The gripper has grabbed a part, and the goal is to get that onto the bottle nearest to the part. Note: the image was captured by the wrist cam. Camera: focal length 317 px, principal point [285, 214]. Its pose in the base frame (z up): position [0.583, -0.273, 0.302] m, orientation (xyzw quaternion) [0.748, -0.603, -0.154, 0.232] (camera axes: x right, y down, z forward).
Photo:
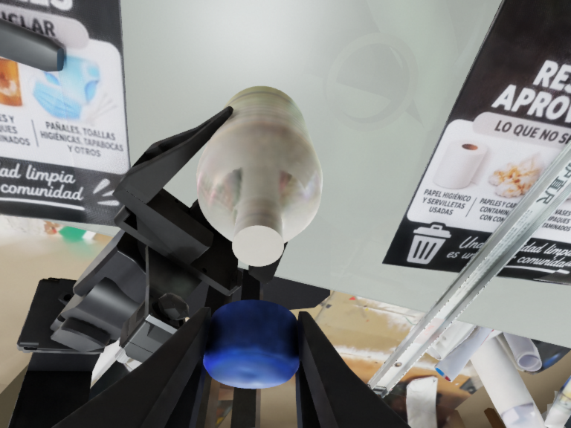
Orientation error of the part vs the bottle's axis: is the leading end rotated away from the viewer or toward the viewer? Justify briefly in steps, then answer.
If it were straight, the part would be seen about 51° from end-on
It's seen about 60° from end-on
Its tail end leans 60 - 51 = 9° away from the viewer, so its leading end points toward the viewer
Answer: Toward
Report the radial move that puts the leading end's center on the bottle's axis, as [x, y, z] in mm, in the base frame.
[-5.7, -1.1, 0.0]
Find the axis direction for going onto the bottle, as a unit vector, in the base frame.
[0.00, 0.00, -1.00]
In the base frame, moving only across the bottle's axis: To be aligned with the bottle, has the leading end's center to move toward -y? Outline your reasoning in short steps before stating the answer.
Move to the right ≈ 0.2 mm, along [0.15, -0.99, 0.00]
Move away from the viewer ≈ 5.8 mm, along [-0.99, -0.15, 0.00]
y: 0.2 × -0.99 + 5.8 × -0.15 = -1.1 mm
Answer: Yes
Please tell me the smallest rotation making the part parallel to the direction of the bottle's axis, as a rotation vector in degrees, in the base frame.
[0, 9, 0]
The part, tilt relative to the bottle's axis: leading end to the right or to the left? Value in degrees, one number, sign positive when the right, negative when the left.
2
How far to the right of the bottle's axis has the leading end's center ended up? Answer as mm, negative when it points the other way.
-0.2
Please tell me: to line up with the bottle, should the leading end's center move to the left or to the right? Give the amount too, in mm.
Right, 0.2 mm
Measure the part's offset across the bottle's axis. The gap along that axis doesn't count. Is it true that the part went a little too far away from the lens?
No
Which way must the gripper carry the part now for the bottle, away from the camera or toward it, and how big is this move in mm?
Away from the camera, 5.8 mm.
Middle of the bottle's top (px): [258, 246]
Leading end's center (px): [254, 324]
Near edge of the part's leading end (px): [255, 299]
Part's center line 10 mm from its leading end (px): [252, 354]
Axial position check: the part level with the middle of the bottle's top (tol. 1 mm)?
No
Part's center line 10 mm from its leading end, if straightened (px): [253, 351]
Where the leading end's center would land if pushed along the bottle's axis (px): [258, 236]
